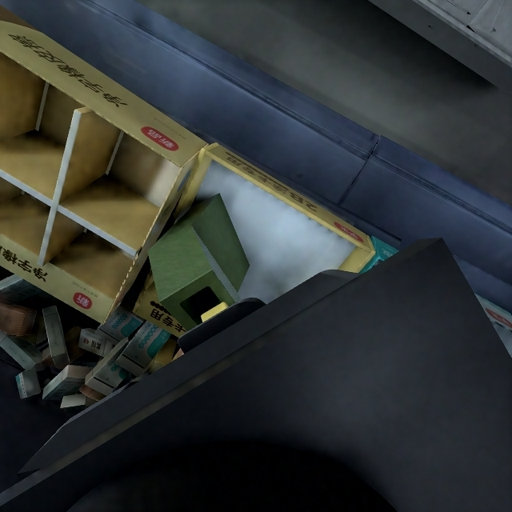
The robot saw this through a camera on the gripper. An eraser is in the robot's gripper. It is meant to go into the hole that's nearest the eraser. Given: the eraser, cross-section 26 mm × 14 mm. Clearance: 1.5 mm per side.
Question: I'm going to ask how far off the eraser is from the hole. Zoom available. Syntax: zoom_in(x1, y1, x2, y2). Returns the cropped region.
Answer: zoom_in(130, 250, 270, 390)
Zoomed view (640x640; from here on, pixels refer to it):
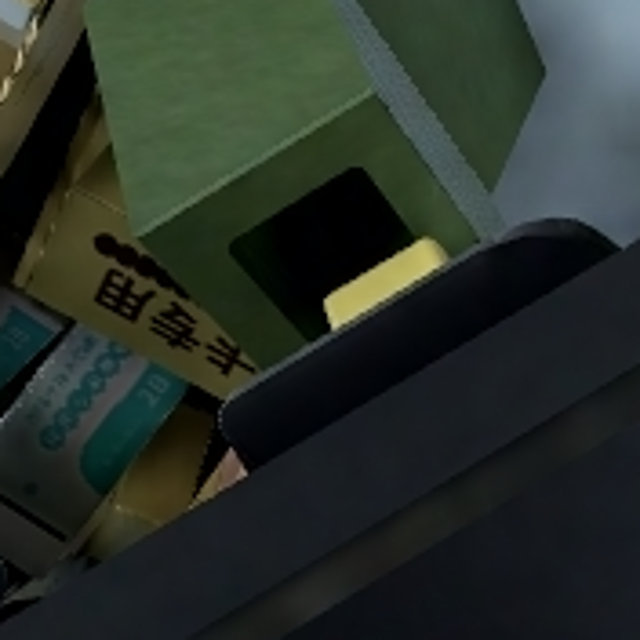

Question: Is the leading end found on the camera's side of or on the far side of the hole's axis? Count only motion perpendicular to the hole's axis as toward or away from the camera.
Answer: far side

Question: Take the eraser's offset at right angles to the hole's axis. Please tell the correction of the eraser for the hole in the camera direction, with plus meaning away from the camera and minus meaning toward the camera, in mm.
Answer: -5.9 mm

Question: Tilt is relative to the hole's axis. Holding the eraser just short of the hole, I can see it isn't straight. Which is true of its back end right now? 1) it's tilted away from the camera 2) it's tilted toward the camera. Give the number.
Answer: 1

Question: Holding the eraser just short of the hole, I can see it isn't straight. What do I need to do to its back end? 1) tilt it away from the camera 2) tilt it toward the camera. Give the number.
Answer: 2
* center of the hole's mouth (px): (354, 282)
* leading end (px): (424, 323)
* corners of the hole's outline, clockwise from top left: (222, 246), (358, 162), (474, 315), (351, 391)
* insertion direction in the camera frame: [-0.35, -0.51, 0.78]
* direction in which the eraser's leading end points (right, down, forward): [-0.37, -0.58, 0.73]
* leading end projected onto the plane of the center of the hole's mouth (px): (413, 298)
